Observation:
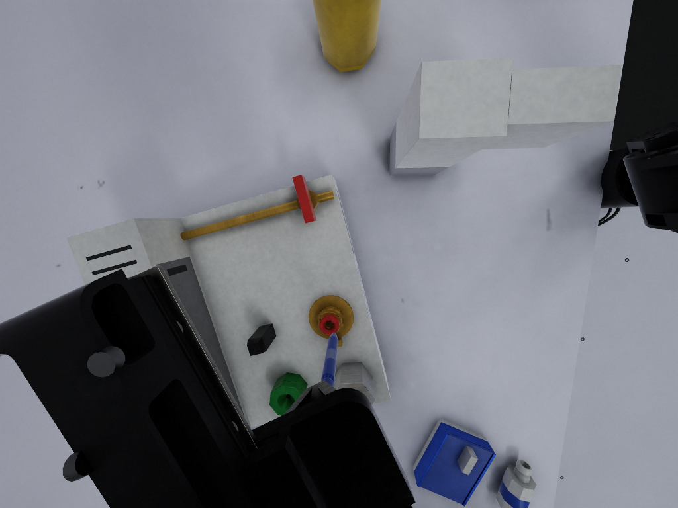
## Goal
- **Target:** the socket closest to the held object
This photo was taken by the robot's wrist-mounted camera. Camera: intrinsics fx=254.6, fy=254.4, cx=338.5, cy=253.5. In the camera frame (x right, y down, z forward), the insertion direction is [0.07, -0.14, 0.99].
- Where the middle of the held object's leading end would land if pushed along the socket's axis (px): (336, 322)
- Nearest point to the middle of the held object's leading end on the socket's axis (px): (326, 337)

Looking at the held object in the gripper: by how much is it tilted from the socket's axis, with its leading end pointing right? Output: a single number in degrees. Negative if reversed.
-1

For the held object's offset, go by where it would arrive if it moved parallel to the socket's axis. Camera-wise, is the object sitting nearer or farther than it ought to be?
nearer

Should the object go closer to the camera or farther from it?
Farther
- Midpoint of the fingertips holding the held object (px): (323, 392)
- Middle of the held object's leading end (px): (334, 334)
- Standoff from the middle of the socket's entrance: 22.8 mm
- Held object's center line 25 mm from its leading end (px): (331, 350)
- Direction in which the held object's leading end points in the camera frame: [0.04, -0.14, 0.99]
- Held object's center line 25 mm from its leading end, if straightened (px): (331, 350)

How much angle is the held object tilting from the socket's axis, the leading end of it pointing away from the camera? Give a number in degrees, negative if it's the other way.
0
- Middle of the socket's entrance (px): (329, 326)
